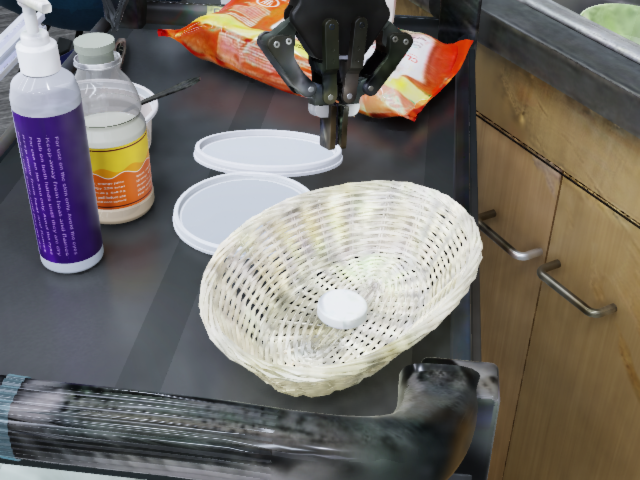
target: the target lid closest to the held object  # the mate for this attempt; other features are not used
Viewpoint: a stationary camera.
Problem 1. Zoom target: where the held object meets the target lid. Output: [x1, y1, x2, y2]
[60, 0, 440, 380]
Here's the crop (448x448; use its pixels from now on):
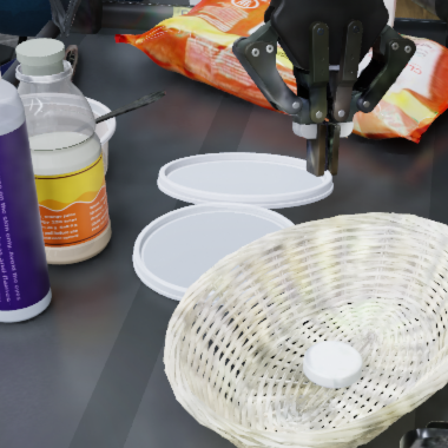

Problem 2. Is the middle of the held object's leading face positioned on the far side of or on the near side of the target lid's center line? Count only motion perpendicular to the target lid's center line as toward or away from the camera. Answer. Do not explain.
Far side

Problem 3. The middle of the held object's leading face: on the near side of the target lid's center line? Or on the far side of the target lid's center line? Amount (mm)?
Far side, 17.4 mm

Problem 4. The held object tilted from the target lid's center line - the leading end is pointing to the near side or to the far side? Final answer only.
Near side

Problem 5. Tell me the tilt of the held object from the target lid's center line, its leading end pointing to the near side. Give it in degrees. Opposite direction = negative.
14

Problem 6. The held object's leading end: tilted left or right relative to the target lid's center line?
Left

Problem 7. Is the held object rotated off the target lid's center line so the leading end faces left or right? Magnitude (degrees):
Left, 3°

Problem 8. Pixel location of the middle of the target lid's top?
[219, 244]

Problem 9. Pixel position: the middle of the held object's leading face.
[245, 184]

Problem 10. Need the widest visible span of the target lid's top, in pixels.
171 px

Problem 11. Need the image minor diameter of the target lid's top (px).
92 px

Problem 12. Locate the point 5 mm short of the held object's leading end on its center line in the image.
[245, 177]

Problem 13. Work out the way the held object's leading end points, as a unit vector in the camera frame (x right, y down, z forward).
[-0.04, 0.94, 0.34]

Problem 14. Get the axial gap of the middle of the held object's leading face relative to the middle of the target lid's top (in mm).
37.4 mm

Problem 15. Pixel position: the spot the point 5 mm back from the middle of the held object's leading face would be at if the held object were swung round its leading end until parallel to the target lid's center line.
[245, 177]

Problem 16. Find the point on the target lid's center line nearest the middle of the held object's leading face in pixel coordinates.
[217, 197]

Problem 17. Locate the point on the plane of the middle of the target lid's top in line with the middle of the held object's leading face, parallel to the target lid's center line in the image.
[246, 230]
